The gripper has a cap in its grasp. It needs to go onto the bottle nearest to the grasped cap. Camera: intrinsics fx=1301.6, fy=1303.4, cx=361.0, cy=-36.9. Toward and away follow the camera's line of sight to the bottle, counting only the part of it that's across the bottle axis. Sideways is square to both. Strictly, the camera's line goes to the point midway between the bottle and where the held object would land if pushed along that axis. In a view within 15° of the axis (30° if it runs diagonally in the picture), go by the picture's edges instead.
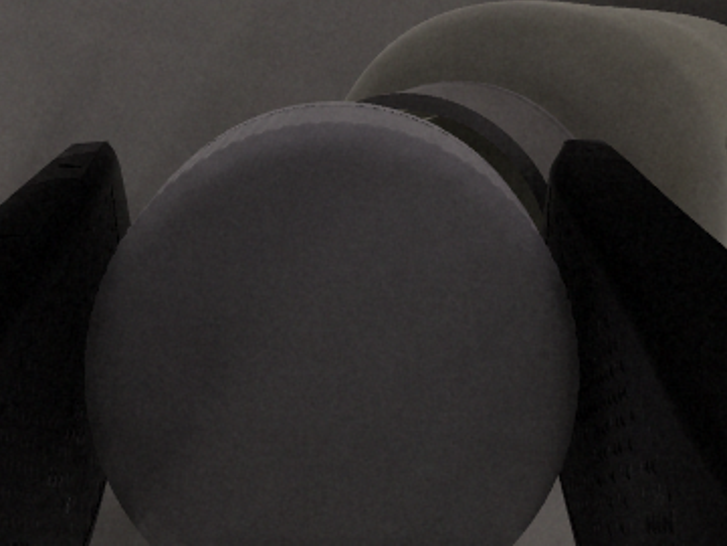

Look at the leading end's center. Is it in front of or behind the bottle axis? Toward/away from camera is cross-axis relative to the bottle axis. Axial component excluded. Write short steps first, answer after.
Leading end at (336, 320), bottle at (407, 258)
Gap along the axis ≈ 16.8 mm
Pushed straight on, it lands at (401, 284)
Its miss has a component of 16.2 px away from the viewer
Scale that way ≈ 9.15 px/mm
Offset = 16.2 / 9.15 = 1.8 mm
Answer: Behind
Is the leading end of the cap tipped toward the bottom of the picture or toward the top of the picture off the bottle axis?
Up
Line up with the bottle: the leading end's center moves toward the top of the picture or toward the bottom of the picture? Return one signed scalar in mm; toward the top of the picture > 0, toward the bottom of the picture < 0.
2.1
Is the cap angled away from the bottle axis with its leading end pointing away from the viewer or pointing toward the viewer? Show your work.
Leading end at (336, 320)
10 mm back along its center line: (333, 350)
If it were straight, that would be at (288, 346)
The difference has a component of 35.2 px toward the viewer
At about 10.97 px/mm, that's 35.2 / 10.97 = 3.2 mm
Its tail end leans asin(3.2 / 10) = 19° that way, so its leading end points away from the viewer
Answer: Away
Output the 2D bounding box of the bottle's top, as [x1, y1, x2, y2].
[259, 93, 569, 426]
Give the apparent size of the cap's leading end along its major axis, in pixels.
440 px
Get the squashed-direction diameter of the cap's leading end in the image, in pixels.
433 px
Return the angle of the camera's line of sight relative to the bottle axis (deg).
22 deg
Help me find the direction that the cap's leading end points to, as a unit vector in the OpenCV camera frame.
[0.00, 0.03, 1.00]
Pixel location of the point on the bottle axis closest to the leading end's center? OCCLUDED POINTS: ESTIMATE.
(342, 290)
